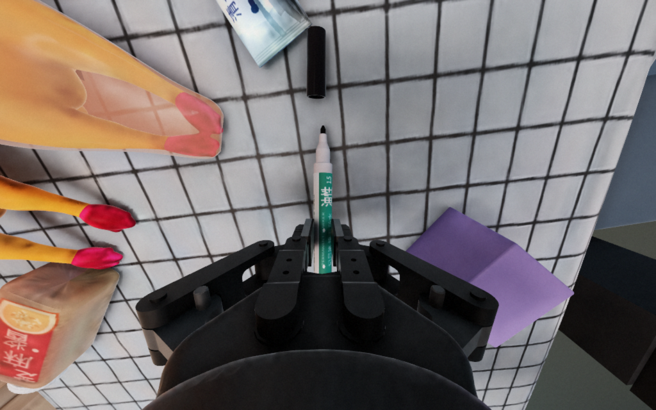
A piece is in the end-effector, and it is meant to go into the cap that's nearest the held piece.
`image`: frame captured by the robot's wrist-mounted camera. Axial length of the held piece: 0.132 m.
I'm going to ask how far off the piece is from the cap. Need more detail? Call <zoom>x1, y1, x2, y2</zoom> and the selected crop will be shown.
<zoom>280, 70, 380, 170</zoom>
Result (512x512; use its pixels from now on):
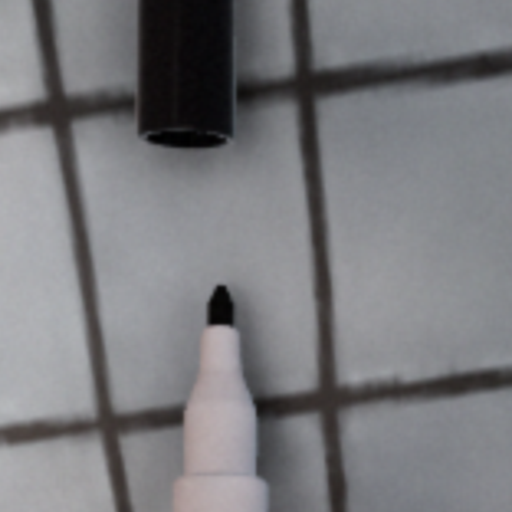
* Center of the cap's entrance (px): (186, 139)
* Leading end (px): (220, 286)
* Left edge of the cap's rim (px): (146, 138)
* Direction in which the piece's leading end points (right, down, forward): [0.00, -1.00, -0.02]
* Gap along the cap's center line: 20.3 mm
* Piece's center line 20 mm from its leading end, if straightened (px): (219, 415)
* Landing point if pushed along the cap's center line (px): (222, 143)
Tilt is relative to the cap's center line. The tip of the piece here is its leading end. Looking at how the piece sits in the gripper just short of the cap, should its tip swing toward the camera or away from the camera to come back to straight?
Its tip should swing 18.8° toward the camera.
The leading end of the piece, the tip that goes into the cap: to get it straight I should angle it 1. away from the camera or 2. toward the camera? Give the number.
2
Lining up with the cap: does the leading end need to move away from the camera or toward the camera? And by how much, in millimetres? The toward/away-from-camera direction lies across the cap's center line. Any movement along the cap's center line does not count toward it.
Hard to tell from this view: somewhere between 8.0 mm toward and 3.0 mm away. A closer look or another angle would help.
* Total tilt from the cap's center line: 18.8°
